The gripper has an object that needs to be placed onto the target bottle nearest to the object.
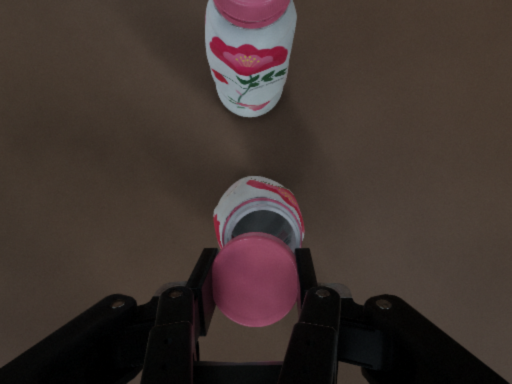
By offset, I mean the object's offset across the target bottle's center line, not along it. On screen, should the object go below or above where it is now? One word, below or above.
above

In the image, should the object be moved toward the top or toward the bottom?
Top

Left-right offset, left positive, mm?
3.4 mm

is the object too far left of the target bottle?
yes
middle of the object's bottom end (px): [256, 275]
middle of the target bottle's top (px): [263, 242]
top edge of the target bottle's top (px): [263, 205]
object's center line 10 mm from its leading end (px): [254, 281]
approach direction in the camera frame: [-0.02, -0.03, 1.00]
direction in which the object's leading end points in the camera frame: [0.06, -0.01, 1.00]

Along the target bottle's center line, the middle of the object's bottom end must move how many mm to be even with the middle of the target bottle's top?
Can't tell exactly when looking along the axis: probably 0 to 17 mm. A side view would help.
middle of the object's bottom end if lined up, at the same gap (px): [263, 243]
